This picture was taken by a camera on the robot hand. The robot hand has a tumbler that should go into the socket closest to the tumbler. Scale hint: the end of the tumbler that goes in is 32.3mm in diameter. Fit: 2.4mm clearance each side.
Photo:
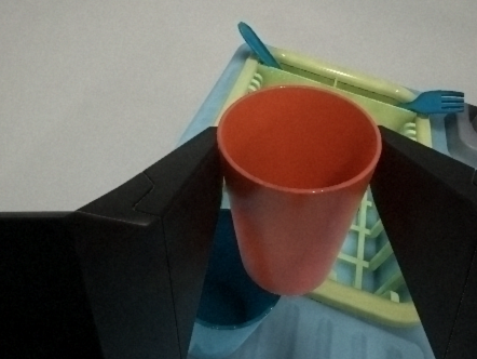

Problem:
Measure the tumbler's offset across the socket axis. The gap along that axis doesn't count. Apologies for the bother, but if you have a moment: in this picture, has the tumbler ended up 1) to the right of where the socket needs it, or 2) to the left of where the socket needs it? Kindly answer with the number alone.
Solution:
1
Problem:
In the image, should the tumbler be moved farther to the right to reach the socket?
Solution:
No
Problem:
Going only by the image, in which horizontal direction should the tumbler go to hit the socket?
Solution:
Leftward
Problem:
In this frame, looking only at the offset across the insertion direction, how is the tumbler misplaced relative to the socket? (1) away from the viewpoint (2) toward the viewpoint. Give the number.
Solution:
1
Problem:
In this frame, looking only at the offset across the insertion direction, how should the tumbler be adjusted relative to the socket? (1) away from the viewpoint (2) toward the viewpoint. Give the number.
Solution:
2
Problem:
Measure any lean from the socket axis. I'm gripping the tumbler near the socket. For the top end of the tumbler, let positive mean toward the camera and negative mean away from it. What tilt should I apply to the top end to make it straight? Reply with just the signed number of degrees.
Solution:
3
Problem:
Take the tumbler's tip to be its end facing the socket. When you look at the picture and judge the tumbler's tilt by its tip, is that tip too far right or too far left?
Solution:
The tip is too far right.
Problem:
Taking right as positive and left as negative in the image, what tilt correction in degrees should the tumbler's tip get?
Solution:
-11°
